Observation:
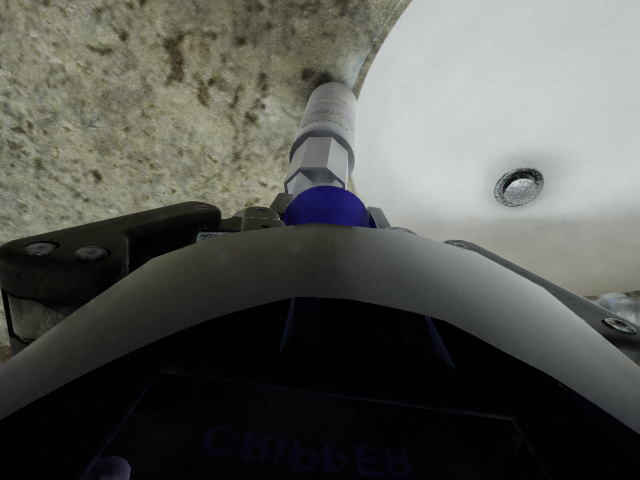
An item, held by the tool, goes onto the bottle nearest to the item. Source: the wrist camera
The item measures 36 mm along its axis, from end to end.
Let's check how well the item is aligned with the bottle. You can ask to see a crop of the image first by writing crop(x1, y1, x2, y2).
crop(270, 120, 450, 300)
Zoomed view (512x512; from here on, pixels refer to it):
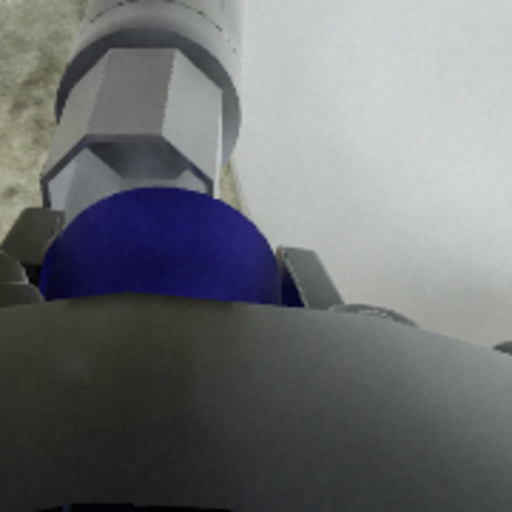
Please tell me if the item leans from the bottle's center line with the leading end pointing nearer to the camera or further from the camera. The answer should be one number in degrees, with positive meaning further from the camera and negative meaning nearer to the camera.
+1
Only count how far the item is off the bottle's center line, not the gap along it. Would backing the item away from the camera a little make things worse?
Yes
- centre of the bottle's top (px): (128, 213)
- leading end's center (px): (163, 288)
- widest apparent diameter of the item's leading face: 233 px
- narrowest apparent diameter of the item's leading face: 188 px
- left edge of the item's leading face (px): (48, 270)
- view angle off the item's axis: 36°
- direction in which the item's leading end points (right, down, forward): [0.08, -0.63, 0.77]
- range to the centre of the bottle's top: 16.6 cm
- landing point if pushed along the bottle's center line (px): (170, 235)
